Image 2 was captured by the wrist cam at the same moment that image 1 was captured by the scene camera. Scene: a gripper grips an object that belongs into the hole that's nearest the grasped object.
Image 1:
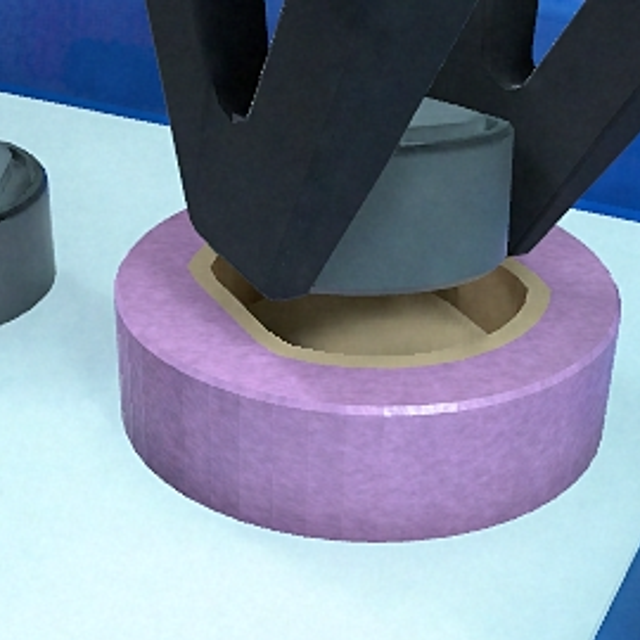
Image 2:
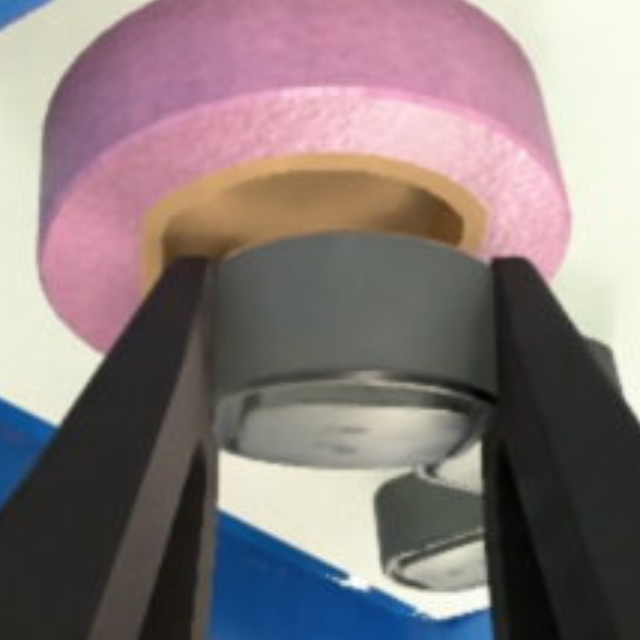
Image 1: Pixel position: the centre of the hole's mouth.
[368, 278]

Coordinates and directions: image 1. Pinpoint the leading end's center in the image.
[355, 260]

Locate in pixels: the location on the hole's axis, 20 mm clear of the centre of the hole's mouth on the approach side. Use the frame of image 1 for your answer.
[377, 74]

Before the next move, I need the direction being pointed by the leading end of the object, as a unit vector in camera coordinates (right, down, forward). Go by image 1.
[-0.01, 0.90, 0.43]

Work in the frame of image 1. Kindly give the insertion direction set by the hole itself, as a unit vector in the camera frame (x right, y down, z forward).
[-0.03, 0.80, 0.60]

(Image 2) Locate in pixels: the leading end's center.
[350, 291]

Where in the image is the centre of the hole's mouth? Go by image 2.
[308, 274]

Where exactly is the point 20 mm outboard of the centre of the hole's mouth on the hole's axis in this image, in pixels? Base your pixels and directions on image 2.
[328, 471]

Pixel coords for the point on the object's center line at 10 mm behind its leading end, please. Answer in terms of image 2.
[350, 397]

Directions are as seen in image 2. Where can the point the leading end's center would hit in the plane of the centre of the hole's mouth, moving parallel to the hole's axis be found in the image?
[345, 256]

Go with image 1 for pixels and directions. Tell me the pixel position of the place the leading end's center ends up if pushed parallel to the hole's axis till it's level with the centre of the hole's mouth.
[354, 296]

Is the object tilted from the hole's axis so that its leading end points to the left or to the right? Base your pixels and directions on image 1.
right

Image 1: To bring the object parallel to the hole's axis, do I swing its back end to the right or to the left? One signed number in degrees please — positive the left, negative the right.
-2

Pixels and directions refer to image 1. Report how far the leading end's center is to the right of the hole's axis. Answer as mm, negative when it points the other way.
-1.3

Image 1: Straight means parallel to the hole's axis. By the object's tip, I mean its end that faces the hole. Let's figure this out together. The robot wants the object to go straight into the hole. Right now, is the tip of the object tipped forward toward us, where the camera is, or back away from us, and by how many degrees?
Forward toward us, 11 degrees.

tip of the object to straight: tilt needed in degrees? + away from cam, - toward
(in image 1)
+11°

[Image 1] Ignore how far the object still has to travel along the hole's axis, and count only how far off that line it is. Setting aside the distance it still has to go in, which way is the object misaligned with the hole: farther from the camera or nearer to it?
Nearer

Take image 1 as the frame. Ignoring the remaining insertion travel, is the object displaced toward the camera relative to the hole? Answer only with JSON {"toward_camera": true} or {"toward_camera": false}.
{"toward_camera": true}

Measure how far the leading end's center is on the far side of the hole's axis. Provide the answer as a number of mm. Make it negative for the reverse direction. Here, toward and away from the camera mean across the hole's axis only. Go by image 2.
-2.2

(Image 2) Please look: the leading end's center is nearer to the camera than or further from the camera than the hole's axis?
nearer
